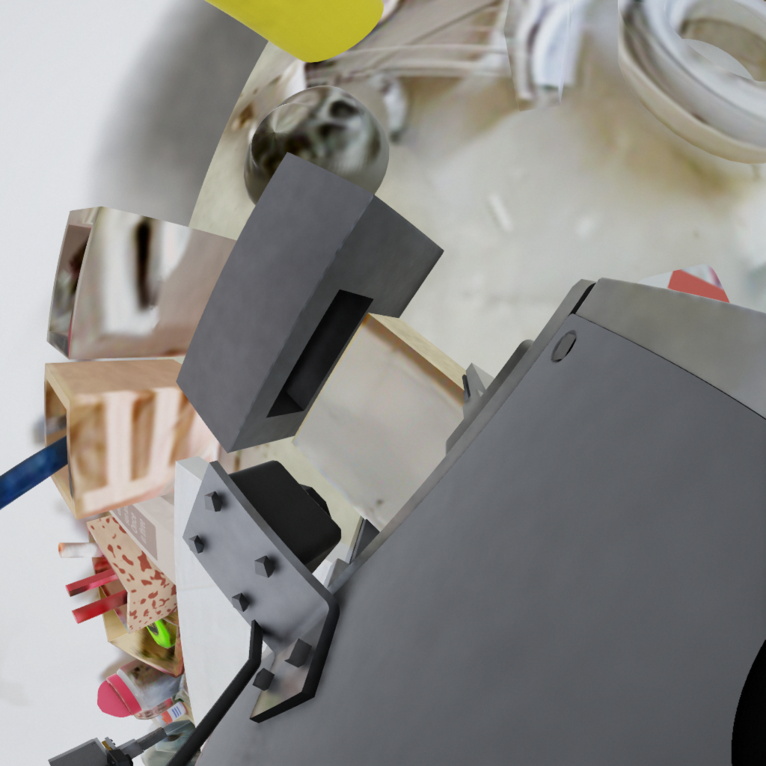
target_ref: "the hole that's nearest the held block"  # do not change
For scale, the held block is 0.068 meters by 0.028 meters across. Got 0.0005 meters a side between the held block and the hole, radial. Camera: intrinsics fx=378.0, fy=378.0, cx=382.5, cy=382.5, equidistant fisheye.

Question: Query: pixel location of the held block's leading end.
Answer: (344, 380)
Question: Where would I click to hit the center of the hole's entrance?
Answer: (318, 358)
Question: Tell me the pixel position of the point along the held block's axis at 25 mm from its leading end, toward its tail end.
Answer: (385, 418)
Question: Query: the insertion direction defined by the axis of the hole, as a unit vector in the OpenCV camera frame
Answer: [-0.71, -0.63, 0.32]
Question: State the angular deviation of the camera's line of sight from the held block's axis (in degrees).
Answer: 66°
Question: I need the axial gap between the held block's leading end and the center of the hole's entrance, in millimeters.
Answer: 17.4 mm
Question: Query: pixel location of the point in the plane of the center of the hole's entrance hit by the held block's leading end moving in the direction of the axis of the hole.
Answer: (319, 356)
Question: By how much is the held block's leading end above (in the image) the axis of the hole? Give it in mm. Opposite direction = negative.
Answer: 0.4
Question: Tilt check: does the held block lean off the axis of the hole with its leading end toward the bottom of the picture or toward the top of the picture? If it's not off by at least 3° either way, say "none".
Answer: none
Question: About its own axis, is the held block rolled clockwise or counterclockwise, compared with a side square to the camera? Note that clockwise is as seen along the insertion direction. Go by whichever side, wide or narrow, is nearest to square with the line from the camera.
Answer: Counterclockwise
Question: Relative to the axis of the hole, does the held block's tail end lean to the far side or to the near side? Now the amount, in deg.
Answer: Near side, 1°
